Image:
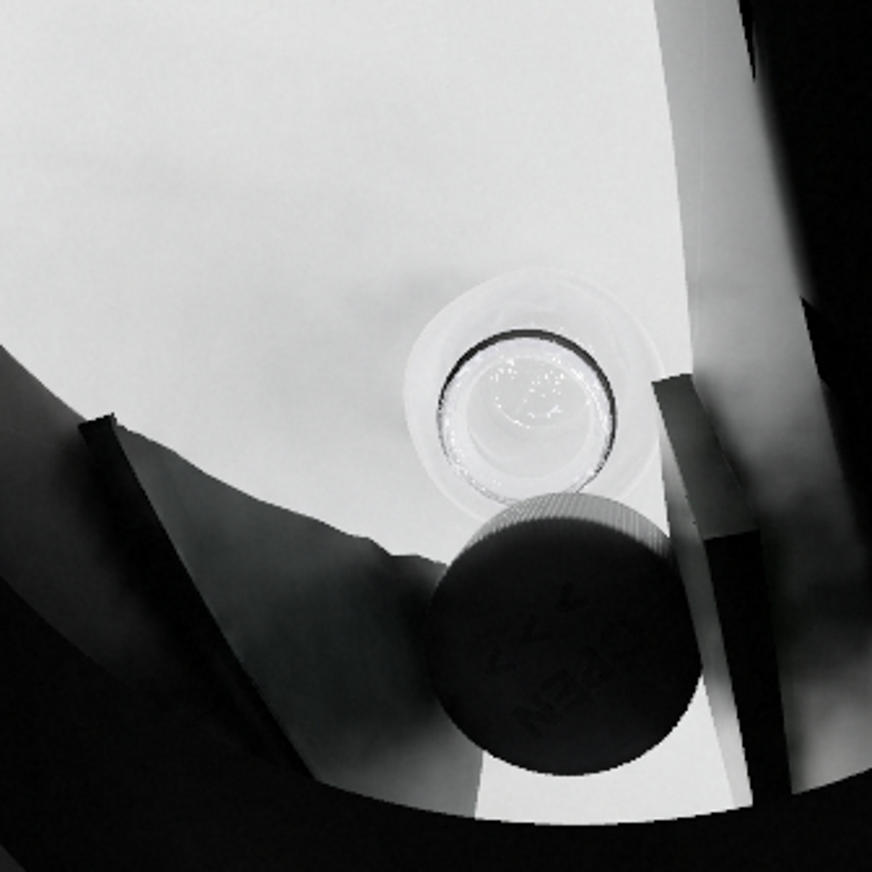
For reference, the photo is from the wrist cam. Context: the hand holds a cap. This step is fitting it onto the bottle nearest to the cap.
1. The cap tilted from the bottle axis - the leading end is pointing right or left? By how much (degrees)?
right, 6 deg
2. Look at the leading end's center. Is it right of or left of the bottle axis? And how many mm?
right, 6 mm
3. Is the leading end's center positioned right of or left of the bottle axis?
right
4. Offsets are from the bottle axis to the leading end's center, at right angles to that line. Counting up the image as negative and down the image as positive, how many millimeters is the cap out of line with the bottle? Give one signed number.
+18 mm
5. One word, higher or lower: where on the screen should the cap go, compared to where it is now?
higher
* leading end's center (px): (570, 614)
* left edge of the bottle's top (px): (442, 430)
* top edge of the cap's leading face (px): (569, 491)
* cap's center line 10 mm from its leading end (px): (563, 644)
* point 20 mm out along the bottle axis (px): (518, 449)
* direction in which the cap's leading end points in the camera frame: [0.04, -0.07, 1.00]
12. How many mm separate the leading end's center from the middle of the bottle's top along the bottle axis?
Can't tell exactly when looking along the axis: probably 28 to 42 mm. A side view would settle it.
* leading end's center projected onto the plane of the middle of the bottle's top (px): (566, 546)
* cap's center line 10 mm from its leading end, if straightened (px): (573, 646)
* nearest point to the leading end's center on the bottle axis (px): (514, 463)
